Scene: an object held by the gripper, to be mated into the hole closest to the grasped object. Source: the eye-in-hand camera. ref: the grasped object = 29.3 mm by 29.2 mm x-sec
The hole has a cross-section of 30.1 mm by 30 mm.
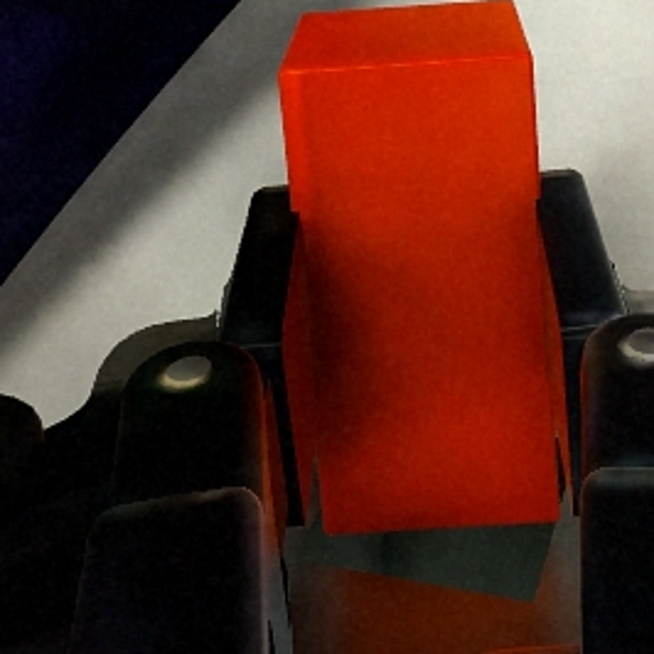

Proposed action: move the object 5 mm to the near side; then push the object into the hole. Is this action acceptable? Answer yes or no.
No. Tilt the object's tail end 4.3° to the near side, pivoting on its leading end. Turn it 17.0° clockwise, as seen from its tail end. Then make that move, and push it straight in.

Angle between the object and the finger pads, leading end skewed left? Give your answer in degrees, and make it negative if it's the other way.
0.6

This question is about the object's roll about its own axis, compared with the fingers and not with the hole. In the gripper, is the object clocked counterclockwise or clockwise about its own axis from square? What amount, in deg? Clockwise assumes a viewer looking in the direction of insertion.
clockwise, 0.7°
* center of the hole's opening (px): (443, 496)
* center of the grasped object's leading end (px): (440, 461)
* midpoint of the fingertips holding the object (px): (421, 242)
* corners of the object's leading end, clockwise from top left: (339, 408), (538, 395), (561, 524), (323, 537)
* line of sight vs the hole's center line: 51.4°
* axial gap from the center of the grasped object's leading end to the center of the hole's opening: 2 mm
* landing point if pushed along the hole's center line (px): (440, 471)
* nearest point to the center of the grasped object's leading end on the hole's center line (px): (443, 485)
